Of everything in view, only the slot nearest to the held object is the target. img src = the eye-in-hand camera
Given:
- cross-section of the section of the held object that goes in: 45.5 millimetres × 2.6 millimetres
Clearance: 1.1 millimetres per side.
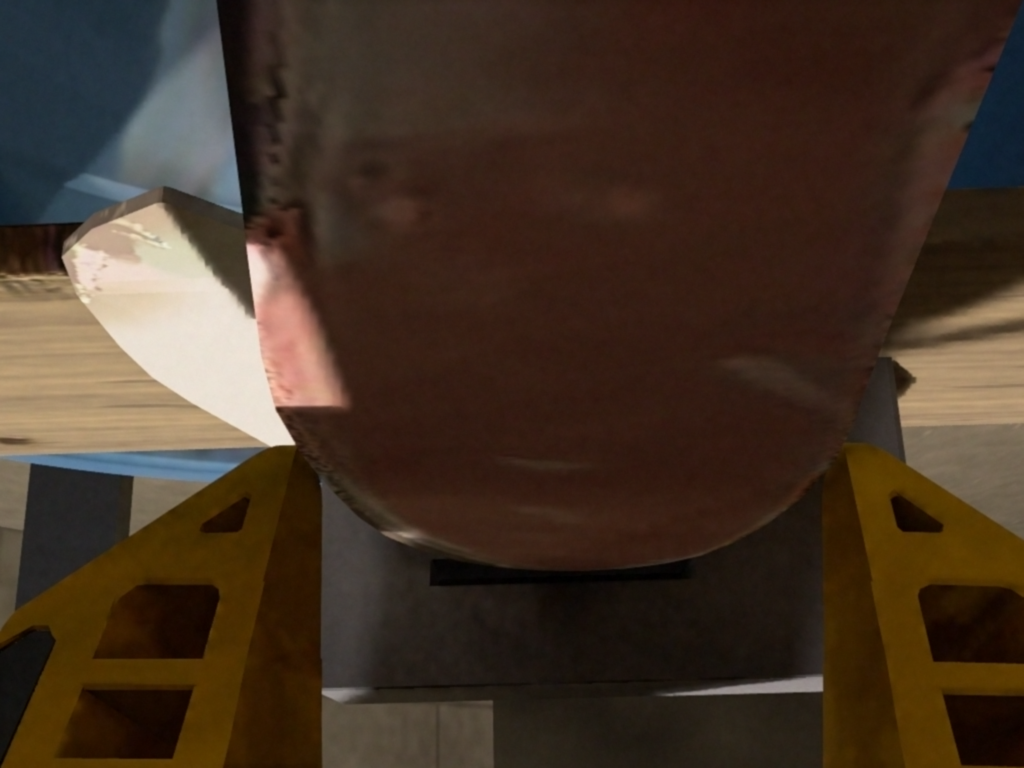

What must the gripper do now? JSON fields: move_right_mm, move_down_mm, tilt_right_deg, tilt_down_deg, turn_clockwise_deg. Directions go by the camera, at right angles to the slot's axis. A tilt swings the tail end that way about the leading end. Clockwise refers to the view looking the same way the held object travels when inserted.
{"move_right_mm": 0.5, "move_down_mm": 0.6, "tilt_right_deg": 0, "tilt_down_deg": -2, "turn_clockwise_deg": -2}

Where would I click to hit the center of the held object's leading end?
[560, 563]

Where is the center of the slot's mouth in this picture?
[563, 568]

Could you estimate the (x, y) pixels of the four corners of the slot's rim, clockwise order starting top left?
[429, 559], [695, 551], [697, 578], [429, 586]

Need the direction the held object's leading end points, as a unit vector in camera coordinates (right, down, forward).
[0.02, 0.29, 0.96]

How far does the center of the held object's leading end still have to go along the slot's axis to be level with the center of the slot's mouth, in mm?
Hard to tell from nearly end-on: about 0 to 9 mm. A side view would help.

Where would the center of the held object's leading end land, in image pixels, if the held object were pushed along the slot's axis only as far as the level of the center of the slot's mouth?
[560, 565]

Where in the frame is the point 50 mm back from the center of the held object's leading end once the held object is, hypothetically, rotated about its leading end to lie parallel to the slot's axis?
[568, 497]

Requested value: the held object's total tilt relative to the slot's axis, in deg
2 degrees

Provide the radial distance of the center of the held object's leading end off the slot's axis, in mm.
0.7 mm
